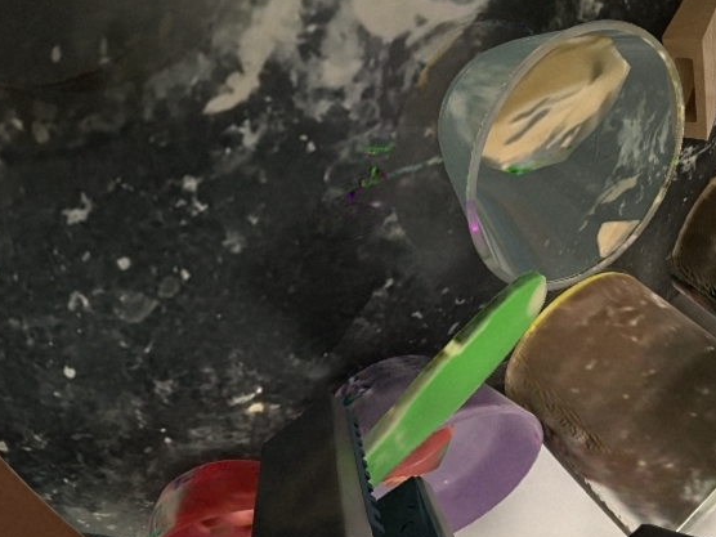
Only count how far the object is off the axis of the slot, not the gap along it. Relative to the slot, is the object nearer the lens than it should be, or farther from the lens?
Nearer
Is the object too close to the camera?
Yes.
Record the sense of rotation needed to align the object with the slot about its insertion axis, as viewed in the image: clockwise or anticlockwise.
anticlockwise
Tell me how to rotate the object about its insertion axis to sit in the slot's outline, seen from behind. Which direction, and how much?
Counterclockwise, 12 degrees
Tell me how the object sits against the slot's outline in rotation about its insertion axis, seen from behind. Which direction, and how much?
Clockwise, 12 degrees
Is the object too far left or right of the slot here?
left
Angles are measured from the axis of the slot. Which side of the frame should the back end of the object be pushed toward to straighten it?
Right
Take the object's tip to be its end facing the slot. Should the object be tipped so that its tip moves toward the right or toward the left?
Its tip should move toward the left.
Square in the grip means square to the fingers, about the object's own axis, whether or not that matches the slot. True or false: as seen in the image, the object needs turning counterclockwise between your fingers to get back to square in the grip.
True
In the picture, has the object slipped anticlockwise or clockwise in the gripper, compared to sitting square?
clockwise
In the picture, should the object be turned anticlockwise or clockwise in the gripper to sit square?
anticlockwise
